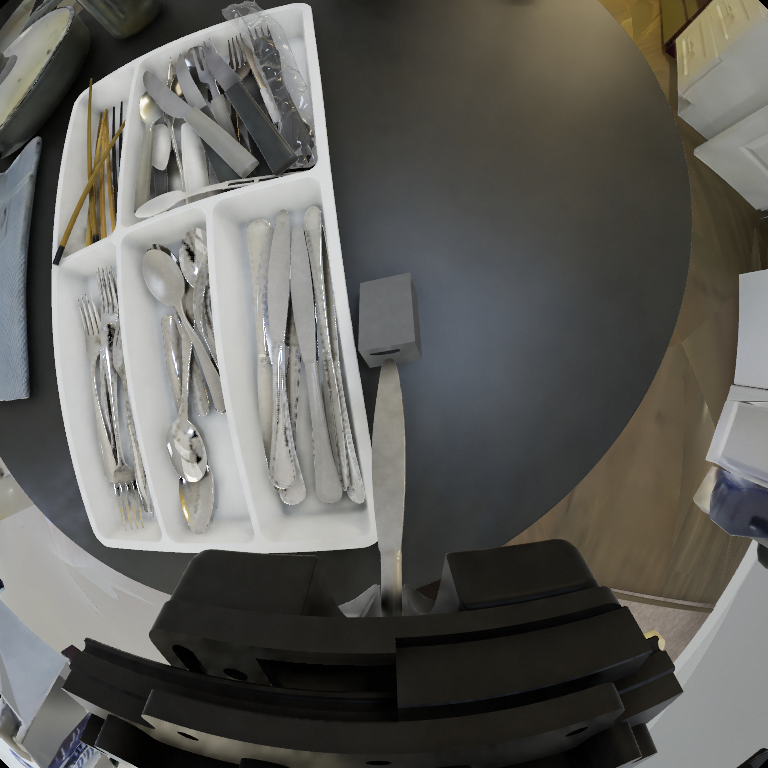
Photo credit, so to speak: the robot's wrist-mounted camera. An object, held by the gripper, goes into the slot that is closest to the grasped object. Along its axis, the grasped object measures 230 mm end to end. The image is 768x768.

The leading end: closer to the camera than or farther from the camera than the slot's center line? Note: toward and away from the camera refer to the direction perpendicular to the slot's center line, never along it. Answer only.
Farther
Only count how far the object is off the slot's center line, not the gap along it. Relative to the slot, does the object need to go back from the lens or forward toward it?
Forward toward the lens, 3 mm.
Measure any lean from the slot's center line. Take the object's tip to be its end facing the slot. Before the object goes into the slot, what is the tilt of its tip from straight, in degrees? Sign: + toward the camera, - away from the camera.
-8°
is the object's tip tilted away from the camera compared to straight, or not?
yes
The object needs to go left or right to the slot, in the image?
Left
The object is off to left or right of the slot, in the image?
Right
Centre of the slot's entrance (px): (385, 352)
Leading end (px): (388, 358)
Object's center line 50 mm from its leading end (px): (389, 432)
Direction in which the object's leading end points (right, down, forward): [-0.01, -0.81, 0.58]
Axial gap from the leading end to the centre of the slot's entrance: 2 mm
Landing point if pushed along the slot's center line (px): (388, 355)
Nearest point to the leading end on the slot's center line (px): (385, 356)
